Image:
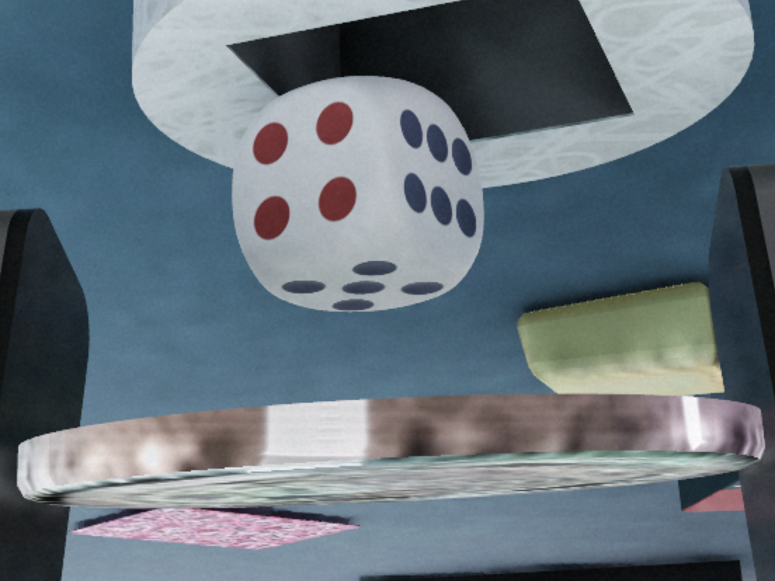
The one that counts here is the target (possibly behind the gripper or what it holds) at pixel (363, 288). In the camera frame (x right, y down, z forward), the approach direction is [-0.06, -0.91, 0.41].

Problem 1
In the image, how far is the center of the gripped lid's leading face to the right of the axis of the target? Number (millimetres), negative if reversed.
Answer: +2.0
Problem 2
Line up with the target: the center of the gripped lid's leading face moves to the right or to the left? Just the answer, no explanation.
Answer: Left
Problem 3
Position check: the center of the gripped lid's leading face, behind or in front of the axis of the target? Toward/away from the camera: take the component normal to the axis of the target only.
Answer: In front
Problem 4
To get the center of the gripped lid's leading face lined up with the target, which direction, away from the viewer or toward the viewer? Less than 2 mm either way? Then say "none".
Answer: Away
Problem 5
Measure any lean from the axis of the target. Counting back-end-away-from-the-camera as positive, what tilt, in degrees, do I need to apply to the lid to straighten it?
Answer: -7 degrees
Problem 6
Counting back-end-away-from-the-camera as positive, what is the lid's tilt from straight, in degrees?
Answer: 7 degrees
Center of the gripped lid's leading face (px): (392, 436)
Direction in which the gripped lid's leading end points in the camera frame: [-0.05, -0.96, 0.29]
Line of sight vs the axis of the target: 73°
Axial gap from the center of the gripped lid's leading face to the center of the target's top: 15.0 mm
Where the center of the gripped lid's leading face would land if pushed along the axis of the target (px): (384, 262)
